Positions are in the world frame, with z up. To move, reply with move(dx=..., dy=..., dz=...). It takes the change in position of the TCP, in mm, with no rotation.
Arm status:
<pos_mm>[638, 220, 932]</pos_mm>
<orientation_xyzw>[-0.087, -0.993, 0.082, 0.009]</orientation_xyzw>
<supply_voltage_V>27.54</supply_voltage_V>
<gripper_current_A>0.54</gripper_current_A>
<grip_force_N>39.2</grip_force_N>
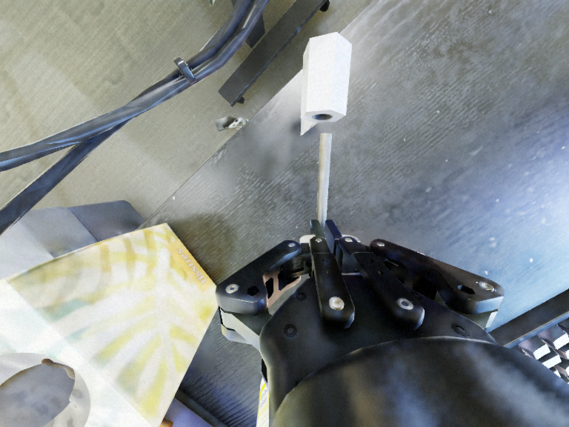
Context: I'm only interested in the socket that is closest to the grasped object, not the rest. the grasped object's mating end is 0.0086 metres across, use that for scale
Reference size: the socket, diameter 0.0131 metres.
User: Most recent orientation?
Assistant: [-0.087, -0.993, 0.082, 0.009]
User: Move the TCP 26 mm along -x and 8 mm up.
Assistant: move(dx=-26, dy=0, dz=8)
